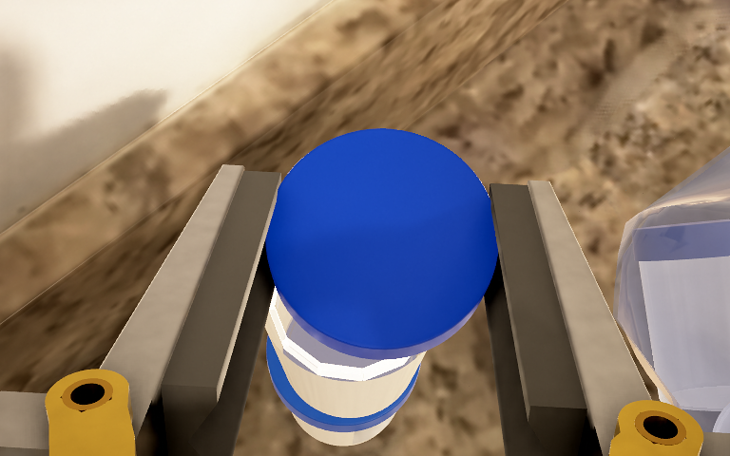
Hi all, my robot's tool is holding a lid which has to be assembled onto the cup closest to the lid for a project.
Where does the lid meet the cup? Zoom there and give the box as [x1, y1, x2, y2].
[230, 30, 630, 430]
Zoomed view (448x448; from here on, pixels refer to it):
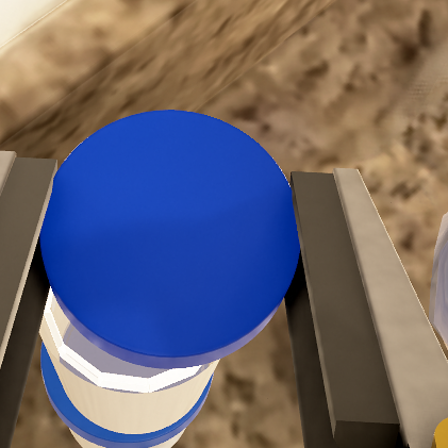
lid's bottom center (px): (168, 245)
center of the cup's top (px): (137, 291)
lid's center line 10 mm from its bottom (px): (170, 227)
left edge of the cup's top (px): (42, 283)
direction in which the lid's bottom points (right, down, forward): [-0.01, 0.32, 0.95]
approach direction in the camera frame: [-0.03, 0.39, 0.92]
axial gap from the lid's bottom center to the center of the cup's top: 26.3 mm
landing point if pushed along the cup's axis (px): (163, 291)
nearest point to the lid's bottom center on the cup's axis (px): (139, 244)
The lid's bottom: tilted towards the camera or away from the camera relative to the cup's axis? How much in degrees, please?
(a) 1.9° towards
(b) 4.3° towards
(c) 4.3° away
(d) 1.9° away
c
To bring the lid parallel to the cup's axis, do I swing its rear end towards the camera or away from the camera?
away
